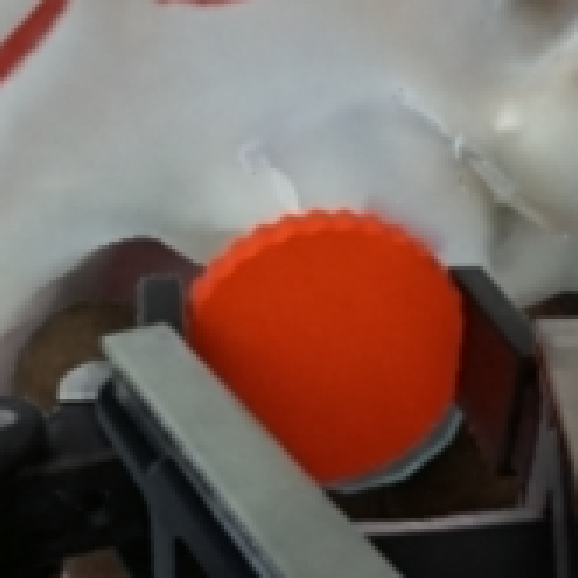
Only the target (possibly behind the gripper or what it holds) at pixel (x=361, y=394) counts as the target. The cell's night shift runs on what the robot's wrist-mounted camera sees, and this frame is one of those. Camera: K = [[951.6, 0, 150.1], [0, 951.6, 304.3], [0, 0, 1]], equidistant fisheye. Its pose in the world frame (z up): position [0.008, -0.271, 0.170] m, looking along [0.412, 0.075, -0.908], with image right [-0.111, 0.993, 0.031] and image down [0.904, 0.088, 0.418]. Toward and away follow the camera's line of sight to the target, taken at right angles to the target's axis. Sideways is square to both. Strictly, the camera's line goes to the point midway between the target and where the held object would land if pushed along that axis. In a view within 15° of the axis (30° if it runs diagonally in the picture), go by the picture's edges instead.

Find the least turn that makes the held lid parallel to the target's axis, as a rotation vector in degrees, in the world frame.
[-1, -1, 0]
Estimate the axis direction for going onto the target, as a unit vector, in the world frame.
[0.00, 0.00, -1.00]
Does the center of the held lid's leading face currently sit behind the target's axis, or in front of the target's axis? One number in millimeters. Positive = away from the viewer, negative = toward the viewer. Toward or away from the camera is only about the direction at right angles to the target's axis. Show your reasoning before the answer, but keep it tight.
Leading end at (319, 343), target at (361, 394)
Gap along the axis ≈ 4.2 mm
Pushed straight on, it lands at (315, 333)
Its miss has a component of 74.1 px toward the viewer
Scale that way ≈ 4.6 px/mm
Offset = 74.1 / 4.6 = 16.1 mm
=> -16.1
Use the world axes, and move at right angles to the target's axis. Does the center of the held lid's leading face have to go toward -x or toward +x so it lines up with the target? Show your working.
Move to the right ≈ 3.4 mm, along [-0.53, 0.85, 0.00]
Move away from the viewer ≈ 16.1 mm, along [0.85, 0.53, 0.00]
x: 3.4 × -0.53 + 16.1 × 0.85 = 11.9 mm
=> +x
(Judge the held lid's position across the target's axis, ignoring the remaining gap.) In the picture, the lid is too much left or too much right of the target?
Too much left
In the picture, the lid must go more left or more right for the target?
More right
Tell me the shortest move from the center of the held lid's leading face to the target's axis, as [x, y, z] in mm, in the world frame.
[11.8, 11.4, 0.0]
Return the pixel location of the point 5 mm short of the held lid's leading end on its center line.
(324, 357)
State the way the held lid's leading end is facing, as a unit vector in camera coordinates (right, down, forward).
[-0.02, -0.43, 0.90]
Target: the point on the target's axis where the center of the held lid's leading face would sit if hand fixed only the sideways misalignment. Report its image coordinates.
(366, 405)
